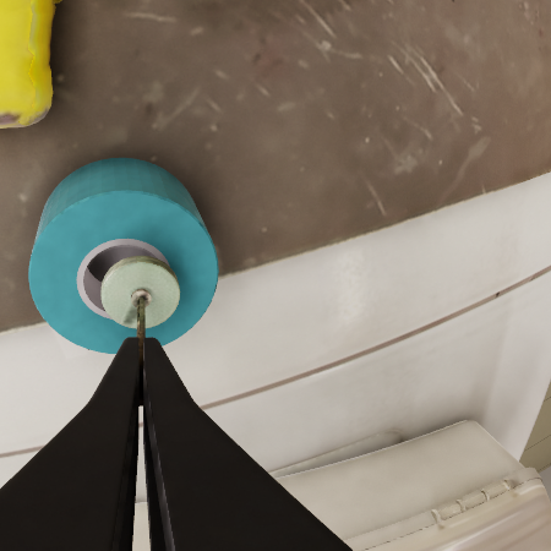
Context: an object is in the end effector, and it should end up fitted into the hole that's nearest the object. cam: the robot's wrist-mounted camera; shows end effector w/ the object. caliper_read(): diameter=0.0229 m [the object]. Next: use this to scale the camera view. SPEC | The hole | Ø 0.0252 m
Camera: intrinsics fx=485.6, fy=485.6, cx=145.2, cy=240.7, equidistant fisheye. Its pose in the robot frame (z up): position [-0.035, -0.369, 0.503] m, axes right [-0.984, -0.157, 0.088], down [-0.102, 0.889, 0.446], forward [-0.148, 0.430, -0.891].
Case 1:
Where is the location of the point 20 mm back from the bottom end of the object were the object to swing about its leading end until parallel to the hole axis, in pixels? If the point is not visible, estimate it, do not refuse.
[146, 329]
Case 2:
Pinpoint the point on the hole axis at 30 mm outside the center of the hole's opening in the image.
[130, 342]
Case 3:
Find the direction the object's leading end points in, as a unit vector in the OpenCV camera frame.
[-0.06, -0.42, 0.90]
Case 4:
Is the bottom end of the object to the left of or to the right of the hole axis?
right
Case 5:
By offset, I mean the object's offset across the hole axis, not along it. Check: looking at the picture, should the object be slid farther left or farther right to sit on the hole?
Farther left
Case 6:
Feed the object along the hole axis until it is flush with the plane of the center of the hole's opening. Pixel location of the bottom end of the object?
[138, 279]
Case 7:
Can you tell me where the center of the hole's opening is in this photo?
[124, 281]
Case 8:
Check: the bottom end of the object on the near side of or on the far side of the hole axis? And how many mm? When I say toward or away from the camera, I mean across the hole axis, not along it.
0 mm
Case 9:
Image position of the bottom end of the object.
[140, 288]
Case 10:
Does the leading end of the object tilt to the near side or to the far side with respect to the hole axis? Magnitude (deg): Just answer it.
far side, 2°
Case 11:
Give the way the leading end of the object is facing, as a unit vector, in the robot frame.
[-0.03, 0.02, -1.00]
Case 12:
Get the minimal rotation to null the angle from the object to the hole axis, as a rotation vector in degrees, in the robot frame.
[-1, -2, 0]
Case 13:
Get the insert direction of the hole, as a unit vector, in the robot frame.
[0.00, 0.00, -1.00]
